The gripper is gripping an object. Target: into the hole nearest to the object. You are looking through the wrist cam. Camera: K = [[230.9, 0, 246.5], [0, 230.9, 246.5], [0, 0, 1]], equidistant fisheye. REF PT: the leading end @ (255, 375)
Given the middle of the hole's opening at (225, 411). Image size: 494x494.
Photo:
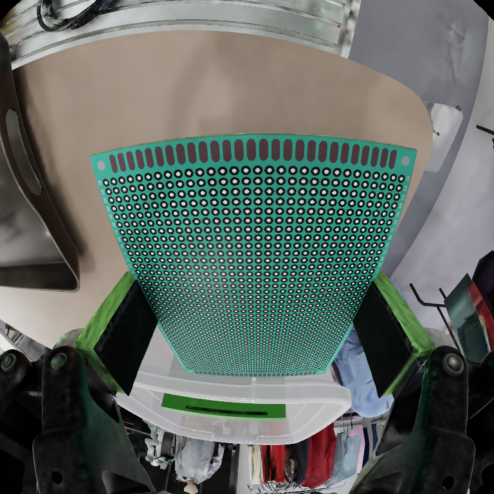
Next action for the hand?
Shift the object 27.7 mm left and 2.7 mm up in the image. Then push it straight in.
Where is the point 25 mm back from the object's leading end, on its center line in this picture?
(255, 357)
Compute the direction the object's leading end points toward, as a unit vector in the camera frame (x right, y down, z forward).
[0.03, 0.80, 0.60]
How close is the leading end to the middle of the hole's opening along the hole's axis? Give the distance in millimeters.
Hard to tell when looking along the axis: roughly 97 to 123 mm. A side view would settle it.
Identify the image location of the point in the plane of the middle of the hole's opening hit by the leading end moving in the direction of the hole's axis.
(253, 414)
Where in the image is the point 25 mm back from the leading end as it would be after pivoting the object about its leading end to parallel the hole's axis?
(256, 357)
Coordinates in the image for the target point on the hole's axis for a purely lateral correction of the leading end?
(207, 370)
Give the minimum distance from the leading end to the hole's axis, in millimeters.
27.8
